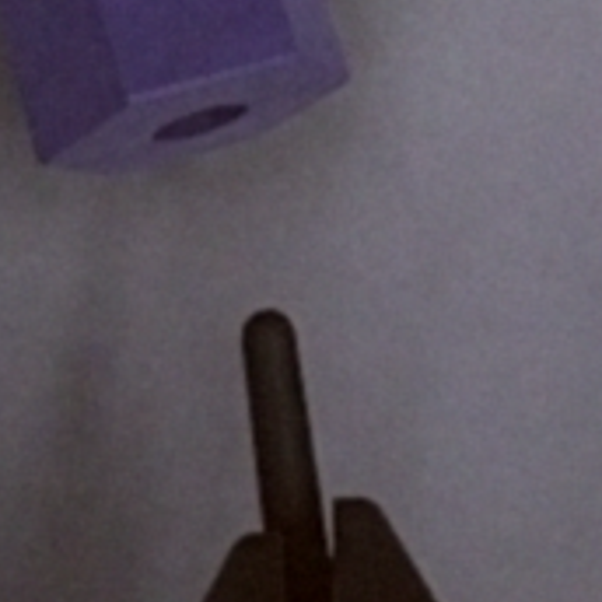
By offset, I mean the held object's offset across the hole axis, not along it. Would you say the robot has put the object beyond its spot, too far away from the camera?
No

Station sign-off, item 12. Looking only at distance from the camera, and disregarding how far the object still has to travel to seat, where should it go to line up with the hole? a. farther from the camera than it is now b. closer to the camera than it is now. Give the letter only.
a

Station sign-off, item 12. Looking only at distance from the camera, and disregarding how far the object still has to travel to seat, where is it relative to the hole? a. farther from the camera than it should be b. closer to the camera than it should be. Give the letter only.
b

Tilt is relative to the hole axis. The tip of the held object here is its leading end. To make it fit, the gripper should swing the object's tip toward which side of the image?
Left

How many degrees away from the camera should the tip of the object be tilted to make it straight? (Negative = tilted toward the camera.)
22°
